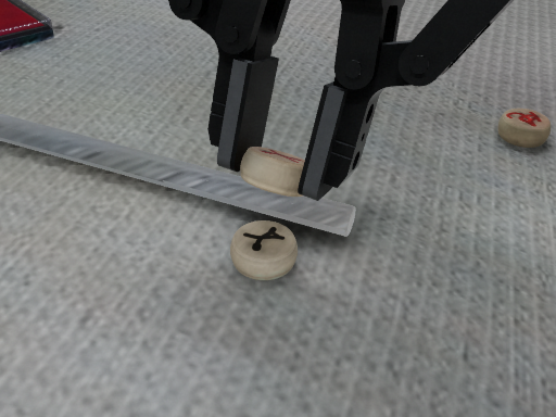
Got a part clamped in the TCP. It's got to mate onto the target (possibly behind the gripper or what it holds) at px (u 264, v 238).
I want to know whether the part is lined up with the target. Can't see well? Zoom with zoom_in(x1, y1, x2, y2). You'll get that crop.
zoom_in(190, 130, 350, 290)
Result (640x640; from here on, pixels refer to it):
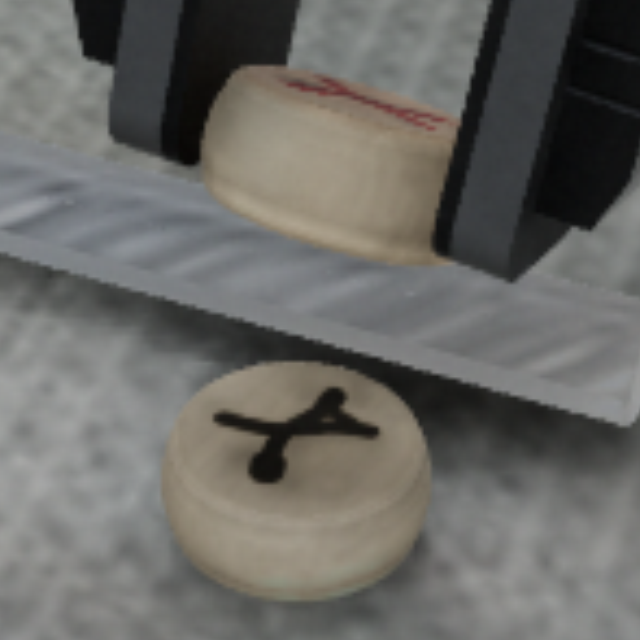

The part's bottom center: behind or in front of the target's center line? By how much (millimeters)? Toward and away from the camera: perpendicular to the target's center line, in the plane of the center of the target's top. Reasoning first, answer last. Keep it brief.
Bottom at (331,226), target at (297,432)
Gap along the axis ≈ 24.3 mm
Pushed straight on, it lands at (323,442)
Its miss has a component of 9.2 px toward the viewer
Scale that way ≈ 6.97 px/mm
Offset = 9.2 / 6.97 = 1.3 mm
So: 1.3 mm in front

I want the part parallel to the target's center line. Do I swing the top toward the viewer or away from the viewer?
toward
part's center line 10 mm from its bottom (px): (363,115)
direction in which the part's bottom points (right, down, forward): [-0.27, 0.94, 0.22]
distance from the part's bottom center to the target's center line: 2.8 mm
